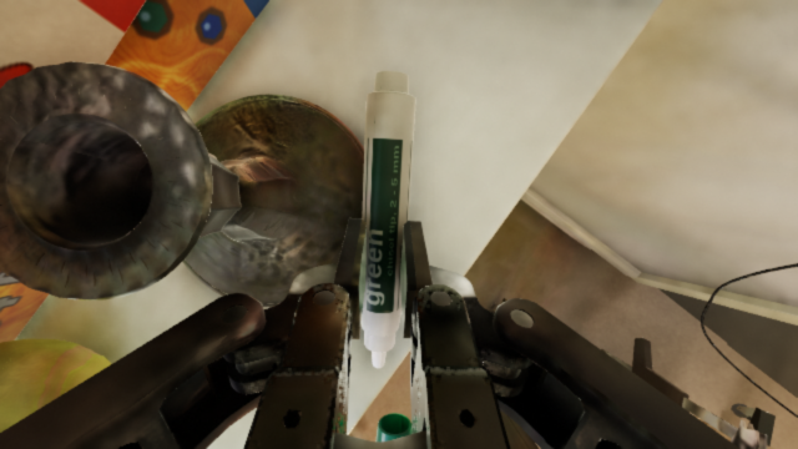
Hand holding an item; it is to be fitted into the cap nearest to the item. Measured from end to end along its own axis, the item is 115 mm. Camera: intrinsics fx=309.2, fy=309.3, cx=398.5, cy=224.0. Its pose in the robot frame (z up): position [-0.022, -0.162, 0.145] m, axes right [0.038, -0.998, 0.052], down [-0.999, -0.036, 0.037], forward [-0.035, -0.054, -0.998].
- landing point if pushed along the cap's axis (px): [376, 432]
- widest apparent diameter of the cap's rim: 29 px
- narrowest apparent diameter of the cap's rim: 20 px

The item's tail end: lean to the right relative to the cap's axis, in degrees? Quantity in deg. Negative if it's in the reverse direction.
1

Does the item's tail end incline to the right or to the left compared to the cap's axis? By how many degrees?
right, 1 degree
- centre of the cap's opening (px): [394, 423]

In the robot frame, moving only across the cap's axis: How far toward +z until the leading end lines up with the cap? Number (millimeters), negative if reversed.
-5

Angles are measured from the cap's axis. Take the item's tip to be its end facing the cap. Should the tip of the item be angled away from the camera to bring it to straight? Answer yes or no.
no

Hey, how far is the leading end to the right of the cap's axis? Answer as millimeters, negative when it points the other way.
-8

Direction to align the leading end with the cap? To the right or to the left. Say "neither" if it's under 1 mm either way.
right
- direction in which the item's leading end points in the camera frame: [-0.06, 0.97, 0.24]

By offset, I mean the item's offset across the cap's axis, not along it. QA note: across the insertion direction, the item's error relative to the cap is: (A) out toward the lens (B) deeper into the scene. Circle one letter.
A
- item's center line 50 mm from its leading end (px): [383, 257]
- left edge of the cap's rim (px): [380, 423]

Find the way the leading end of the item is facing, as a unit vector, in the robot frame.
[-0.98, 0.01, -0.21]

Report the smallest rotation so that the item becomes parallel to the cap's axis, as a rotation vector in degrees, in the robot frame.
[0, 12, 1]

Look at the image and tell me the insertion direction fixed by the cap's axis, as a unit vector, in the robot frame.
[-1.00, 0.00, 0.00]
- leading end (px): [378, 368]
